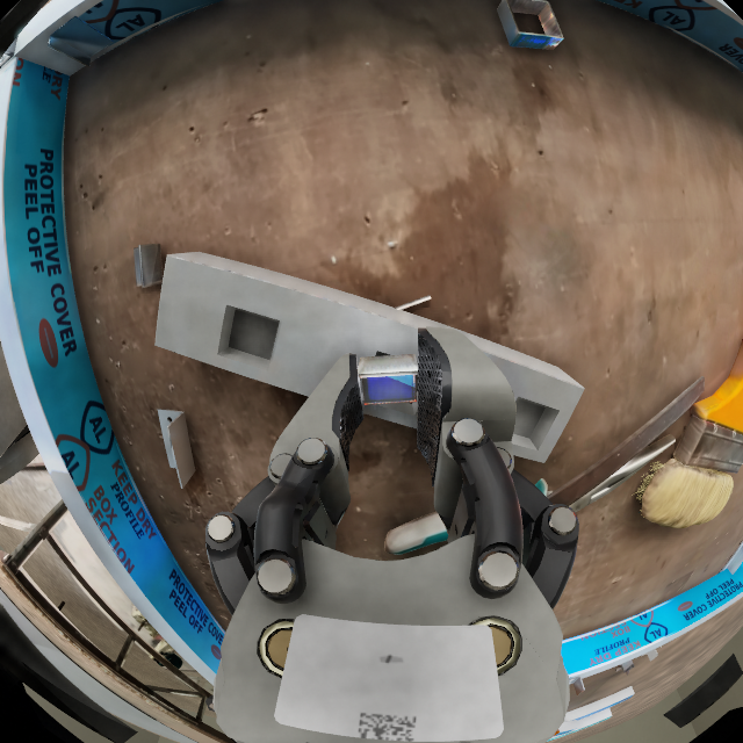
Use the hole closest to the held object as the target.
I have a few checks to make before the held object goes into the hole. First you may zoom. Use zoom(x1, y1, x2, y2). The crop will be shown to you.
zoom(300, 290, 450, 440)
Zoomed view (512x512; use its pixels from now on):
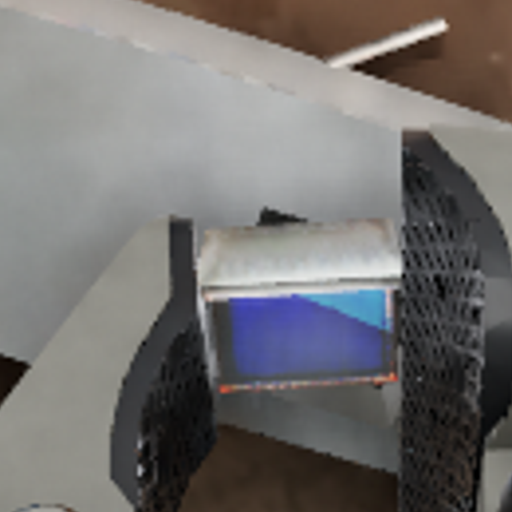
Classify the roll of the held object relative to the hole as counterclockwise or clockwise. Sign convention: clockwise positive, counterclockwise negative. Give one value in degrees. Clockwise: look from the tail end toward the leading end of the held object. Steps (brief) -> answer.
Across its leading end, its midline runs from (213, 310) to (394, 299)
Matched to the hole, that would run from (217, 277) to (389, 332)
So it's rolled about 22° counterclockwise
=> -22
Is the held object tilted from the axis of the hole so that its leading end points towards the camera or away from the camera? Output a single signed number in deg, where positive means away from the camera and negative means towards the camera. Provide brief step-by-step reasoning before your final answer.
Leading end at (304, 305)
10 mm back along its center line: (304, 334)
If it were straight, that would be at (305, 338)
The difference has a component of 4.0 px towards the camera
At about 8.55 px/mm, that's 4.0 / 8.55 = 0.5 mm
Its tail end leans asin(0.5 / 10) = 3° that way, so its leading end points away from the camera
=> 3
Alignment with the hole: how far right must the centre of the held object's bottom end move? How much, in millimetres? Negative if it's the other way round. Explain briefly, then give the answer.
Leading end at (304, 305), hole at (329, 322)
Gap along the axis ≈ 2.1 mm
Pushed straight in, it lands at (303, 298)
Its miss has a component of 23.9 px left
Scale that way ≈ 8.43 px/mm
Offset = 23.9 / 8.43 = 2.8 mm
=> 2.8
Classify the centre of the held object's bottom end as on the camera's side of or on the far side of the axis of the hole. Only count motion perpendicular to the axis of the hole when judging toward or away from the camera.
Camera's side
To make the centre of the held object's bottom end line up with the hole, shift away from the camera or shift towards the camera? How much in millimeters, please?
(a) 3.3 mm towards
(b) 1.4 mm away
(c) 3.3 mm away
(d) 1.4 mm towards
c
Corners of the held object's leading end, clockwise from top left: (206, 229), (391, 217), (397, 377), (220, 388)
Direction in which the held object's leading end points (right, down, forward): [0.04, -0.30, 0.95]
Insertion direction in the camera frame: [0.03, -0.34, 0.94]
